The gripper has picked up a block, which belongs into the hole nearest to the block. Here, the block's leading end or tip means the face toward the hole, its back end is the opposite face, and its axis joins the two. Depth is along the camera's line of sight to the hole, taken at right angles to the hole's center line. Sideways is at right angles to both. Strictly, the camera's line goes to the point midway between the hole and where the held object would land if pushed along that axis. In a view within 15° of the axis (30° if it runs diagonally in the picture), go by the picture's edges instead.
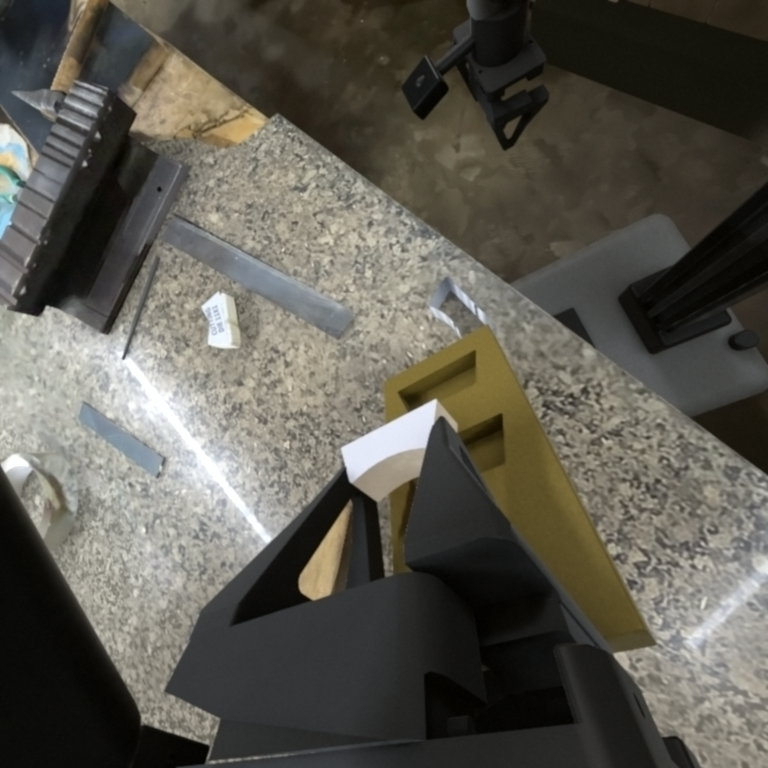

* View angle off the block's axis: 45°
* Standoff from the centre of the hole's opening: 15.4 mm
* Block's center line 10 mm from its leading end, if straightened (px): (398, 453)
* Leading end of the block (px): (411, 465)
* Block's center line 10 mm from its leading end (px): (398, 454)
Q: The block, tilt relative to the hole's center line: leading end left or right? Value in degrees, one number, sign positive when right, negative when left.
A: 1
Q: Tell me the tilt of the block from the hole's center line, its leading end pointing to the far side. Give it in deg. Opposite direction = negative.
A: 0
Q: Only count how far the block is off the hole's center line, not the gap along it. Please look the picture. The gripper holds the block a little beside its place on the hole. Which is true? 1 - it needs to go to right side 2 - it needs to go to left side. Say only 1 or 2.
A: 1
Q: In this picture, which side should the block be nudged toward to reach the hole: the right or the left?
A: It should be nudged toward the right.
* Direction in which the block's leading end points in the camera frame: [0.58, 0.61, 0.54]
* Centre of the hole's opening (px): (455, 457)
